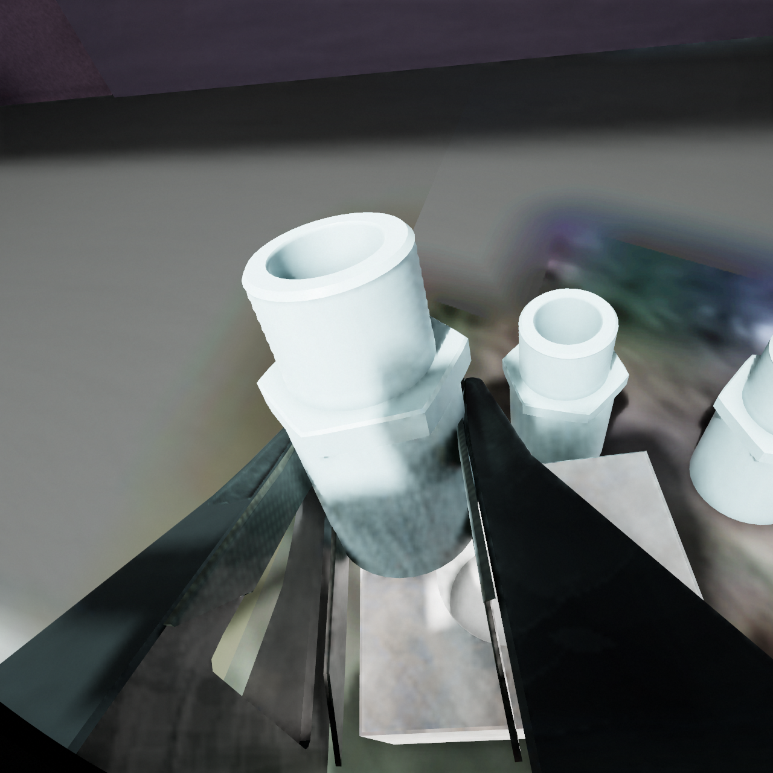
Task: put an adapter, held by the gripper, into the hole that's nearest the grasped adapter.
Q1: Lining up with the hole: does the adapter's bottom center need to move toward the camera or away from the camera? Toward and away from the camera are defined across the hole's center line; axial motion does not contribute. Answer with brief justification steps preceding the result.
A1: Bottom at [407, 511], hole at [503, 571]
Gap along the axis ≈ 26.1 mm
Pushed straight in, it lands at [425, 553]
Its miss has a component of 36.8 px away from the camera
Scale that way ≈ 4.09 px/mm
Offset = 36.8 / 4.09 = 9.0 mm
Answer: Toward
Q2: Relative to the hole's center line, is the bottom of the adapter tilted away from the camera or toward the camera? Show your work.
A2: Bottom at [407, 511]
50 mm back along its center line: [346, 314]
If it were straight, that would be at [343, 366]
The difference has a component of 56.1 px away from the camera
At about 4.9 px/mm, that's 56.1 / 4.9 = 11.4 mm
Its upper end leans asin(11.4 / 50) = 13° that way, so its bottom points toward the camera
Answer: Toward
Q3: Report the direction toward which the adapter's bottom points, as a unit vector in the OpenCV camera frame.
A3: [0.21, 0.76, 0.62]
